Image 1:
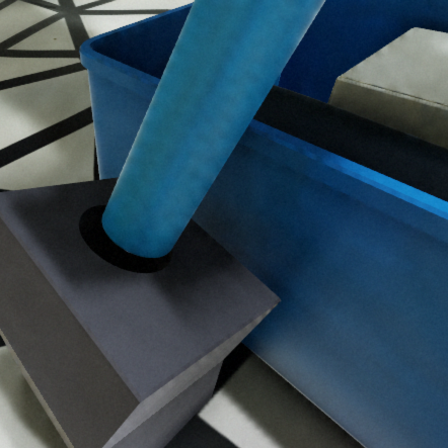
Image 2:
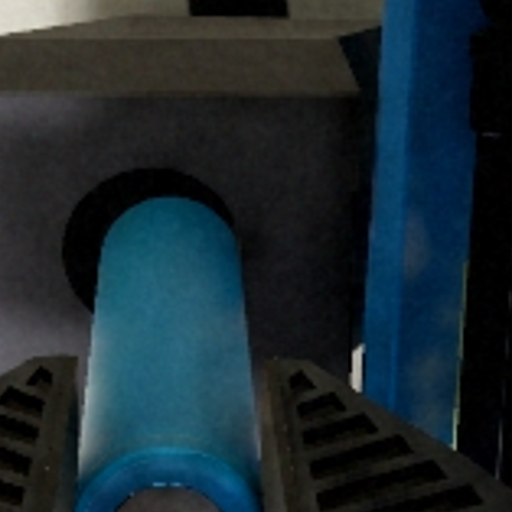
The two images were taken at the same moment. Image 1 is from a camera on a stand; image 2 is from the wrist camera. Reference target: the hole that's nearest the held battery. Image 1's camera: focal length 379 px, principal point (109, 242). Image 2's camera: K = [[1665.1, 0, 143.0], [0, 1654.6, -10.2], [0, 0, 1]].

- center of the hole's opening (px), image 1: (126, 236)
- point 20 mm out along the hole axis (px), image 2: (152, 315)
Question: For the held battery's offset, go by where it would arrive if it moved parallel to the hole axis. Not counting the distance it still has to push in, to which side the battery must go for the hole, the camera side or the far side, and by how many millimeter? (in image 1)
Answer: To the camera side, 1.8 mm.
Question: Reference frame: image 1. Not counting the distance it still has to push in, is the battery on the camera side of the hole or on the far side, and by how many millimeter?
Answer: On the far side, 1.8 mm.
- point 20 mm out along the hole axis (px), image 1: (162, 165)
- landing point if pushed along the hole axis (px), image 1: (134, 235)
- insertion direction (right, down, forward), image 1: [-0.35, 0.72, 0.60]
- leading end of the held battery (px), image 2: (169, 259)
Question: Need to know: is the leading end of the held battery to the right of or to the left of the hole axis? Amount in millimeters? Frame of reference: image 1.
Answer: 1.7 mm right
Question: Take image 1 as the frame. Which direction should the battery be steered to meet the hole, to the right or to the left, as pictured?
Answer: It should be steered to the left.
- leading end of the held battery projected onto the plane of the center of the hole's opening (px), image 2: (169, 255)
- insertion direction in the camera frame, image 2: [0.00, -0.23, 0.97]
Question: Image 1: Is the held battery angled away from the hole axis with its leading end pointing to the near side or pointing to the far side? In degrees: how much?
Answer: 1° to the far side
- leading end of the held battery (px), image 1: (137, 231)
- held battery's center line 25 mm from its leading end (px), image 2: (169, 342)
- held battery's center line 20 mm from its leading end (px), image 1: (173, 161)
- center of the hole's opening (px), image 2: (151, 251)
